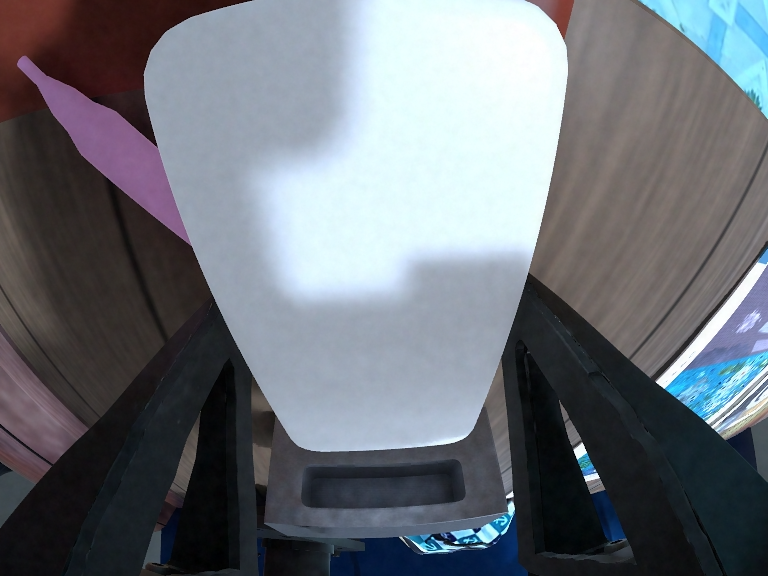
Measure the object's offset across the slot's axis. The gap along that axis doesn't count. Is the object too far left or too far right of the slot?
left

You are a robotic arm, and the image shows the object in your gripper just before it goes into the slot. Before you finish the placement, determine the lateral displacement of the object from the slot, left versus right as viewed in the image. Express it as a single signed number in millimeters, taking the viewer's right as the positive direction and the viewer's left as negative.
-1.8 mm

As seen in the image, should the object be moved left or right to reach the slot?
Right

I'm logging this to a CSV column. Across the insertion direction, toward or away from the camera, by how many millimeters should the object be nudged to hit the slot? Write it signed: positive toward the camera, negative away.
15.6

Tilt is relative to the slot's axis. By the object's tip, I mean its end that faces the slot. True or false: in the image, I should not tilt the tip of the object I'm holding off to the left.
False
